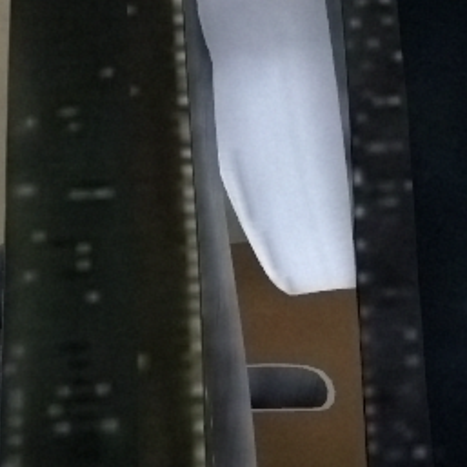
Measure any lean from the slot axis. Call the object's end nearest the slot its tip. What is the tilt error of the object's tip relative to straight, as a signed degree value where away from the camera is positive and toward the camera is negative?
+19.7°

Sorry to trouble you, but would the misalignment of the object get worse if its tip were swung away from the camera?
Yes

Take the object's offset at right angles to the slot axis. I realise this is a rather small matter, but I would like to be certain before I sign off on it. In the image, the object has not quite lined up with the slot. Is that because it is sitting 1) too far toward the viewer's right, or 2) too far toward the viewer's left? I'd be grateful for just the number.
1

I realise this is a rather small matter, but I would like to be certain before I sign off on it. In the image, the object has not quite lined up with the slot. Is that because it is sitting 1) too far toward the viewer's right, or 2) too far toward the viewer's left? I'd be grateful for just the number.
1

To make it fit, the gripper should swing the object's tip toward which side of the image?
Left

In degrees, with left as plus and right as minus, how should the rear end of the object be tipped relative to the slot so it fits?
-8.5°

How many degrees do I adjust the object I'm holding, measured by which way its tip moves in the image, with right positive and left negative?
-8.5°

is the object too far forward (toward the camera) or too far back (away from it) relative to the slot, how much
too far forward, 1 mm

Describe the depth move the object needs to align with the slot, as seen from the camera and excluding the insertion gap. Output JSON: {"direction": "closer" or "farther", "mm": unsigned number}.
{"direction": "farther", "mm": 1}

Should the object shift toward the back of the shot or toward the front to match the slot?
Toward the back
